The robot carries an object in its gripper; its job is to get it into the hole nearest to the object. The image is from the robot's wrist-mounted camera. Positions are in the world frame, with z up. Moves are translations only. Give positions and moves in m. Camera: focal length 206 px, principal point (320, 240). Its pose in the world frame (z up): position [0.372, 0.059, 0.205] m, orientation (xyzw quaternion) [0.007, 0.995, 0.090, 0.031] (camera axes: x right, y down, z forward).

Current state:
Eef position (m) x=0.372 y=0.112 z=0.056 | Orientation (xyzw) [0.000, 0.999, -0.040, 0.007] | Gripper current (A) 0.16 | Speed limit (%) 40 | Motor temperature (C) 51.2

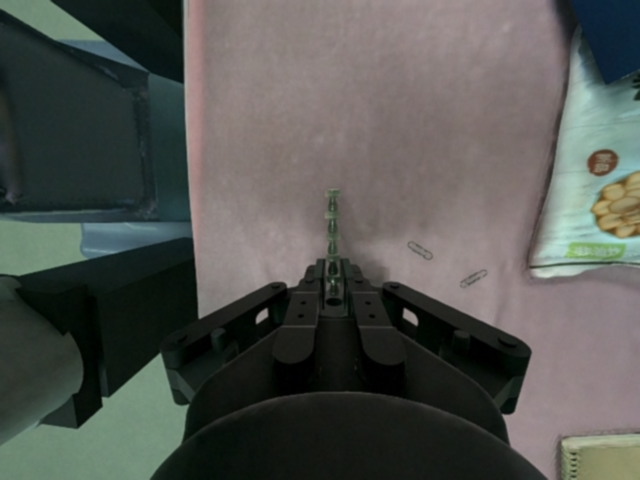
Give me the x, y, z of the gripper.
x=0.372 y=0.112 z=0.056

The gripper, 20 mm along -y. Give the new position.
x=0.372 y=0.092 z=0.056
